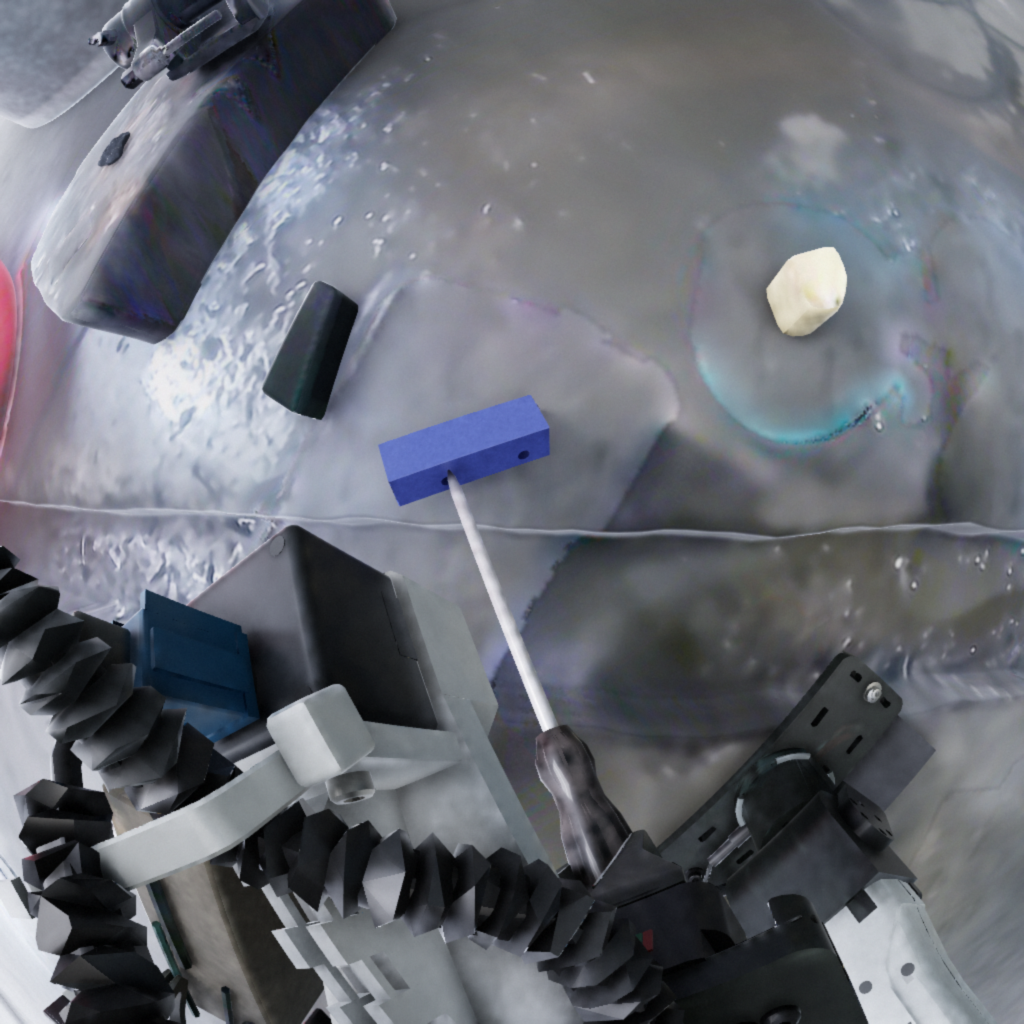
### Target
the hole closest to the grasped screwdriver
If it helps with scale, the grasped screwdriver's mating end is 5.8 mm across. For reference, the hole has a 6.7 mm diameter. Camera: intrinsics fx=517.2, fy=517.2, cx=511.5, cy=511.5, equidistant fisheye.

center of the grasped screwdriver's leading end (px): (448, 470)
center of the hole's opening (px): (447, 481)
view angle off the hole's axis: 52°
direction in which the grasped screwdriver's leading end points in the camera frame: [-0.33, -0.69, 0.65]
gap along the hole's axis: 1 mm
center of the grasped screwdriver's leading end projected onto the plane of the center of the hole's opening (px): (448, 469)
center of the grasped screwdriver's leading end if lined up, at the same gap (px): (447, 482)

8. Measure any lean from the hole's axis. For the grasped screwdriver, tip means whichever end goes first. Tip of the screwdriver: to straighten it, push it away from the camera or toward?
Toward

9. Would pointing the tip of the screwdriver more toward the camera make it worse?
No

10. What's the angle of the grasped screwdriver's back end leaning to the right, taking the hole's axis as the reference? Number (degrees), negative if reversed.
0

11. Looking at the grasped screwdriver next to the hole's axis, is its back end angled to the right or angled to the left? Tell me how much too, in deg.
0°

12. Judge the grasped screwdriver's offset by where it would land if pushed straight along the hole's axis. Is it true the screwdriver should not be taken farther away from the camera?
No

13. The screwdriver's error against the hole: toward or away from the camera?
Toward
